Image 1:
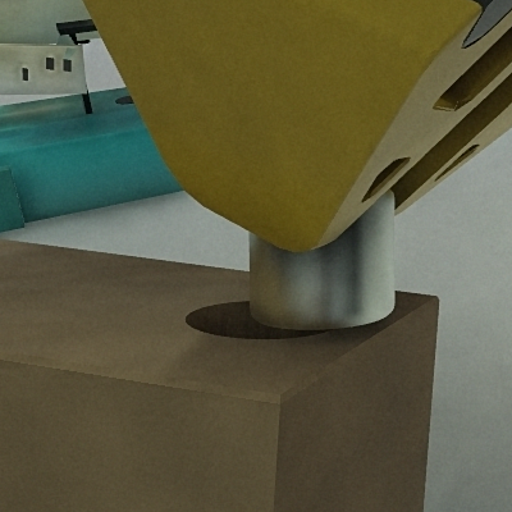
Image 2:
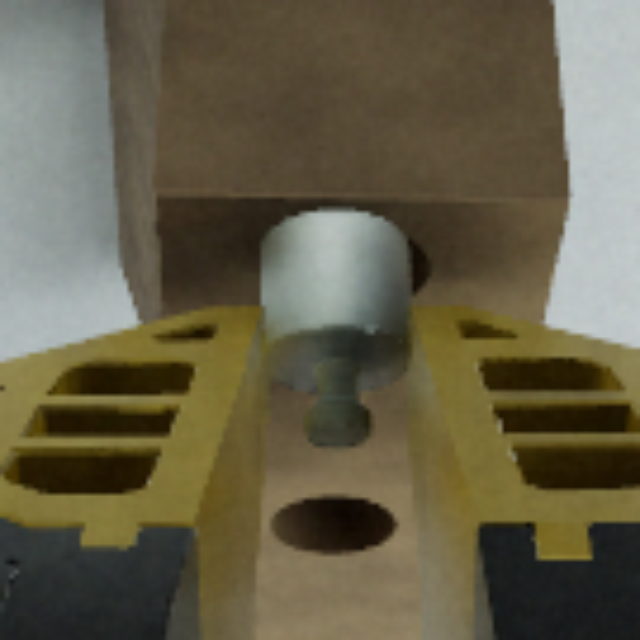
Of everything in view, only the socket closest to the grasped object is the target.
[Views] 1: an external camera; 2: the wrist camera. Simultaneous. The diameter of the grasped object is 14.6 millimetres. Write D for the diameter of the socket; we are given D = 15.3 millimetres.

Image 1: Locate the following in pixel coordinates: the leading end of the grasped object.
(323, 314)
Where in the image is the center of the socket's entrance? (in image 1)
(265, 318)
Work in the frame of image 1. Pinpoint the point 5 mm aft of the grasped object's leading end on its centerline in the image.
(323, 266)
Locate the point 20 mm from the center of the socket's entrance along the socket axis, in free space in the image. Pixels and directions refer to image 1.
(277, 125)
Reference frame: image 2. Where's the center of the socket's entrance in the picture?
(354, 270)
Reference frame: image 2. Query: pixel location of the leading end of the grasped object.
(334, 244)
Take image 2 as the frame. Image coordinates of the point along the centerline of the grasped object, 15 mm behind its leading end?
(337, 382)
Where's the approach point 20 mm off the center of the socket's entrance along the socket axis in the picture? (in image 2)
(355, 445)
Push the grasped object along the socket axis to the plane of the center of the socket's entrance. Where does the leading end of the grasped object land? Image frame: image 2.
(334, 239)
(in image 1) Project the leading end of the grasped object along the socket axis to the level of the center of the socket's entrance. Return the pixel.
(323, 320)
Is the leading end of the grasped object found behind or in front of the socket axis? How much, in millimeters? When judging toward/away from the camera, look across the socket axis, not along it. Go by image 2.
6 mm in front
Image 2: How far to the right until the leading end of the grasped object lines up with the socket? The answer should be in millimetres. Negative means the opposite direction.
+2
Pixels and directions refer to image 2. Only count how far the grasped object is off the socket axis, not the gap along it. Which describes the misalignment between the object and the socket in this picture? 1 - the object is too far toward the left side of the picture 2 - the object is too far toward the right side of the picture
1
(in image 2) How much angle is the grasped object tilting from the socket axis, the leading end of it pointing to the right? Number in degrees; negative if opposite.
-0.7
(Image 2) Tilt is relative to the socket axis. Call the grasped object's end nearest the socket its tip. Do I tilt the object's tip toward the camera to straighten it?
No.
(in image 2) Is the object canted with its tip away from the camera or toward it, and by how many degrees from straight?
Tip toward the camera, 4.3°
